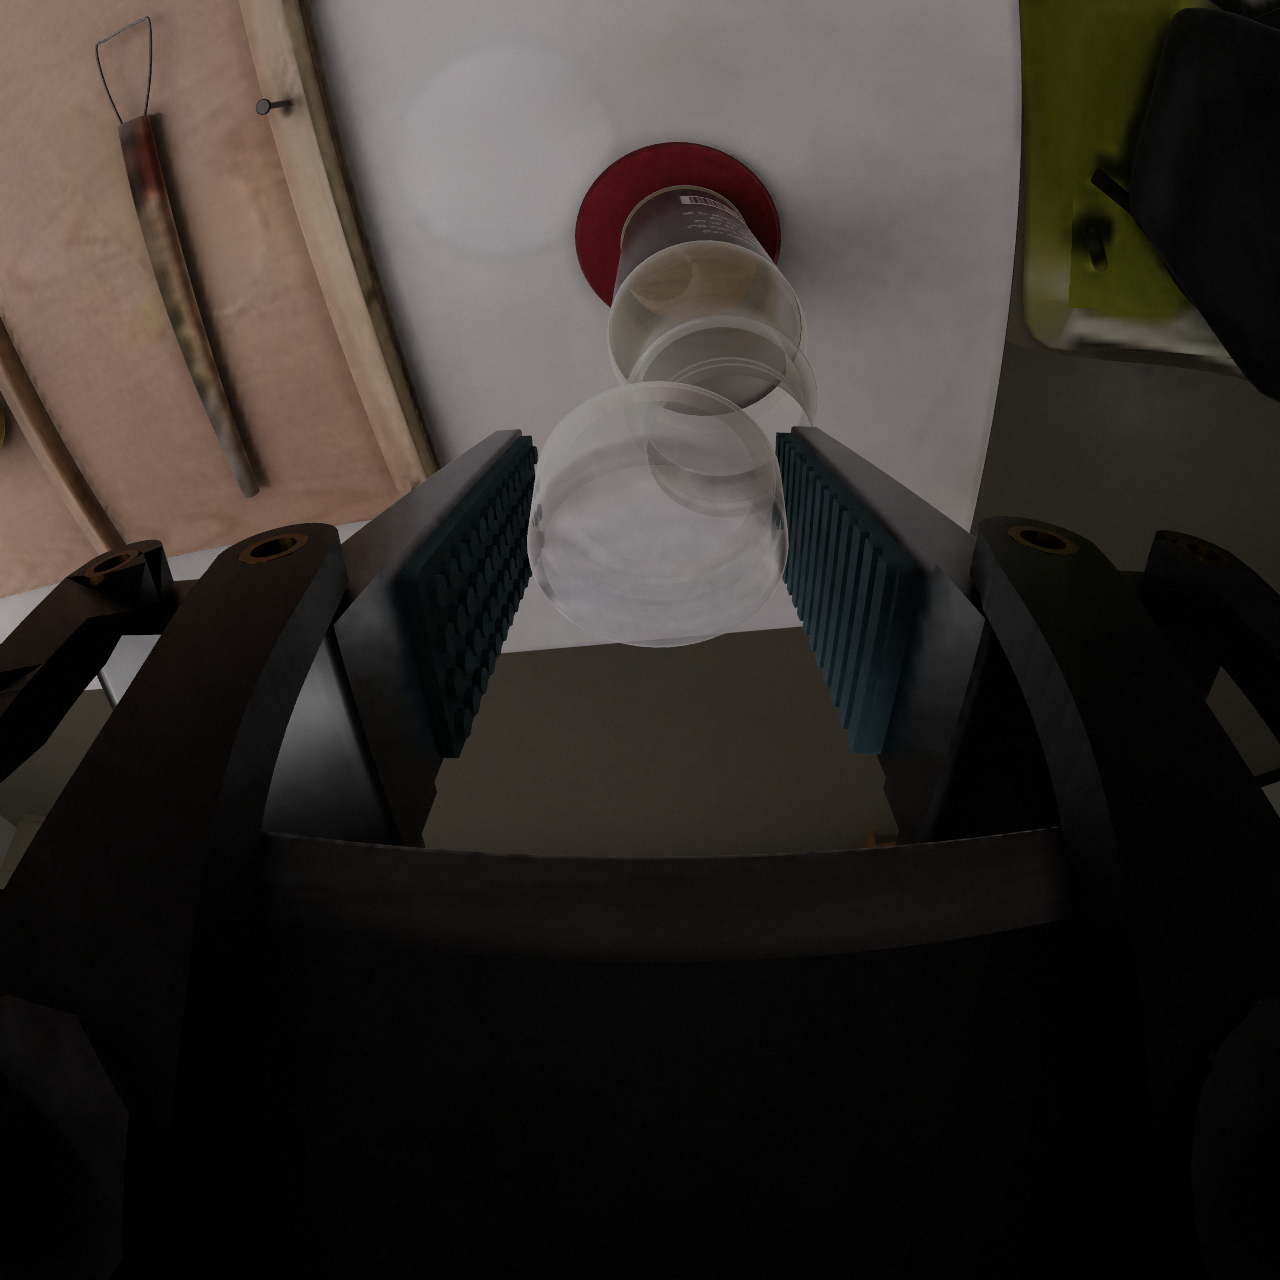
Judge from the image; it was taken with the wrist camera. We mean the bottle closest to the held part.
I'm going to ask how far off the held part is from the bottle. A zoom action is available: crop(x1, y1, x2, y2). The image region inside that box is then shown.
crop(360, 260, 860, 760)
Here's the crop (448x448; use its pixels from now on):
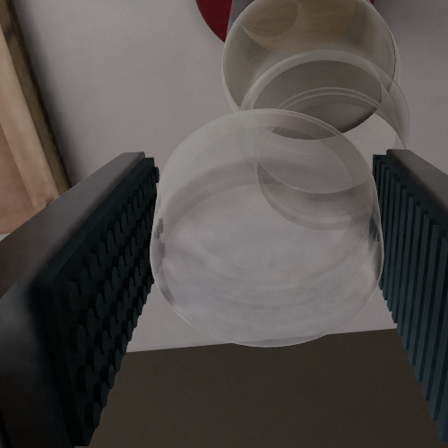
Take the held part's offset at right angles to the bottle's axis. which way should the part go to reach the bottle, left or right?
right
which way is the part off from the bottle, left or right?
left
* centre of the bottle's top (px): (331, 164)
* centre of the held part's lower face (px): (267, 204)
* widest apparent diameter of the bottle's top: 153 px
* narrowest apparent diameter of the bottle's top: 129 px
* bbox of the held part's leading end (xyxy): [158, 105, 376, 285]
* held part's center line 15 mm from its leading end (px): (266, 252)
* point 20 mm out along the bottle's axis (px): (341, 216)
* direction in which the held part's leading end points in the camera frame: [0.03, -0.74, 0.67]
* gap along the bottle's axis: 16.2 mm
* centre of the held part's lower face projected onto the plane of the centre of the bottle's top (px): (266, 163)
